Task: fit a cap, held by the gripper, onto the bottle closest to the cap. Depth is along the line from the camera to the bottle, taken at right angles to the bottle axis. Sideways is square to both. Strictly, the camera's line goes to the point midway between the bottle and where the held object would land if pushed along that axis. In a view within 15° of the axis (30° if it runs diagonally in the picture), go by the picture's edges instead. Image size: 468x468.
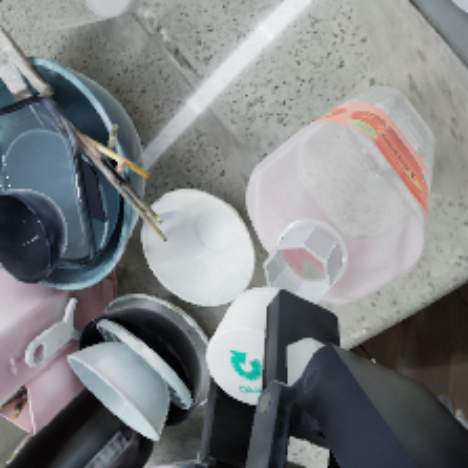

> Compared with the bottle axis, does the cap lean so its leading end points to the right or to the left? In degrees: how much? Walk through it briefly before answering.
Leading end at (273, 329)
20 mm back along its center line: (254, 362)
If it were straight, that would be at (252, 362)
The difference has a component of 1.9 px to the right
At about 3.23 px/mm, that's 1.9 / 3.23 = 0.6 mm
Its tail end leans asin(0.6 / 20) = 2° that way, so its leading end points to the left
Answer: left, 2 degrees

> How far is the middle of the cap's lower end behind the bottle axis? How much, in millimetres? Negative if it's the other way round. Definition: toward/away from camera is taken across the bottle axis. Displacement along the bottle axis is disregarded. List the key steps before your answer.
Leading end at (273, 329), bottle at (296, 275)
Gap along the axis ≈ 31.9 mm
Pushed straight on, it lands at (300, 287)
Its miss has a component of 7.2 px away from the viewer
Scale that way ≈ 2.18 px/mm
Offset = 7.2 / 2.18 = 3.3 mm
Answer: 3.3
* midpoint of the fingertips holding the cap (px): (271, 345)
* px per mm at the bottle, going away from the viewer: 2.2
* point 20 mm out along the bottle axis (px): (280, 299)
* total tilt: 2 degrees
